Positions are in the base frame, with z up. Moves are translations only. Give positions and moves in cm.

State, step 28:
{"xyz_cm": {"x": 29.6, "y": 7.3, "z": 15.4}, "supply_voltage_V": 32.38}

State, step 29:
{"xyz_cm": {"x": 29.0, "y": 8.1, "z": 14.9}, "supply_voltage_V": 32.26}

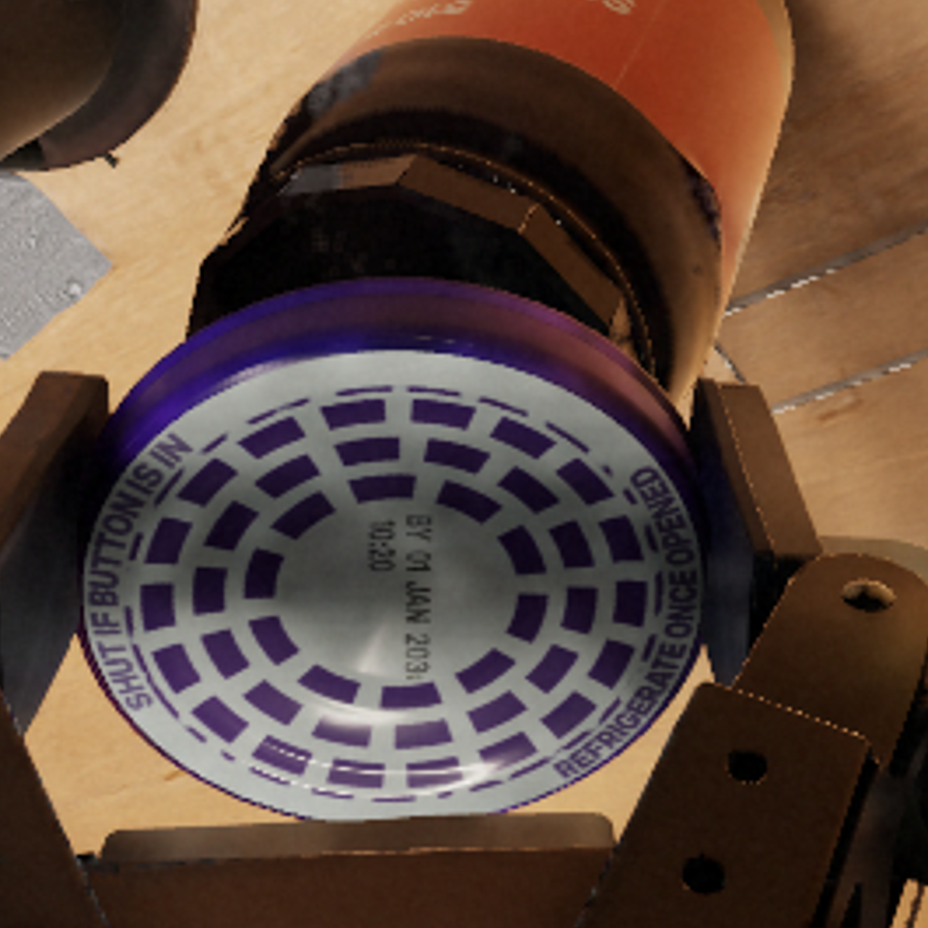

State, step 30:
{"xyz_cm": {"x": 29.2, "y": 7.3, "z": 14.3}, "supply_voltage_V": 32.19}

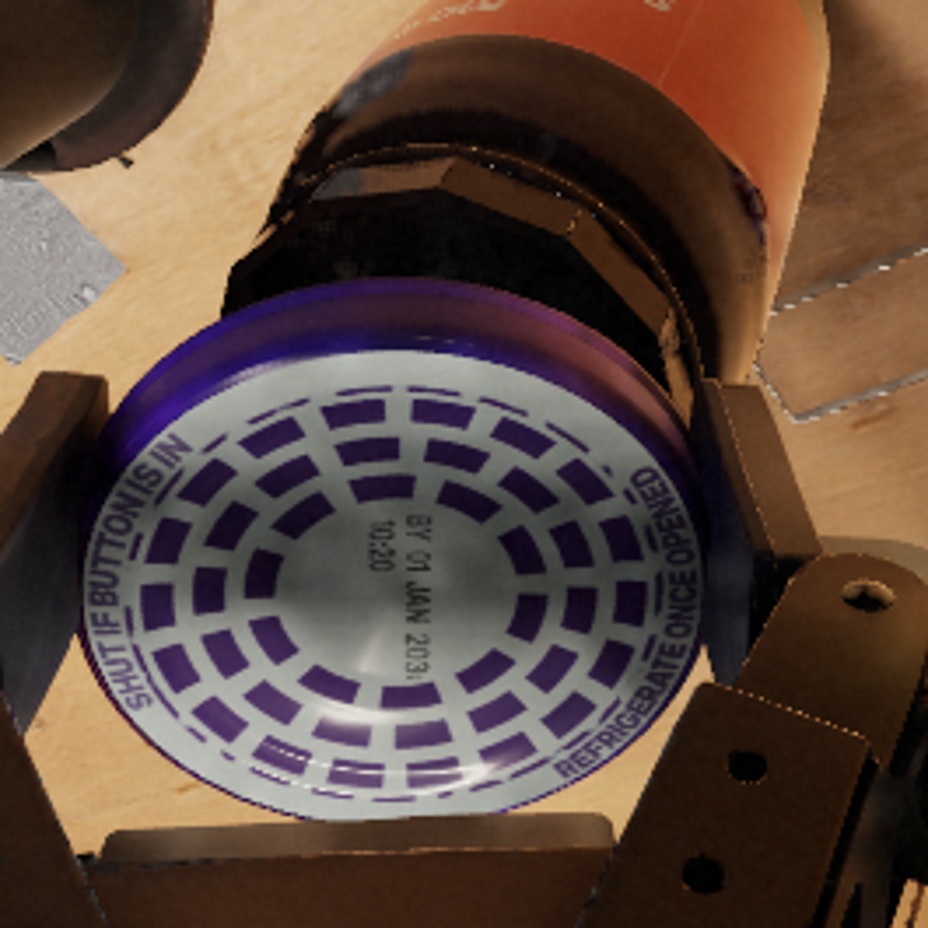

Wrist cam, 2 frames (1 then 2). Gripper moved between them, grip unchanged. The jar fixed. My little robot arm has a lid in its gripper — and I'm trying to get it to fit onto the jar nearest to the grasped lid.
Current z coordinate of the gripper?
14.3

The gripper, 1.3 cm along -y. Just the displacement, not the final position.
{"x": 0.0, "y": -1.3, "z": 0.0}

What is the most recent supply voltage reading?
32.19 V

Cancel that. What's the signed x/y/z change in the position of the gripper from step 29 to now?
{"x": 0.2, "y": -0.8, "z": -0.6}
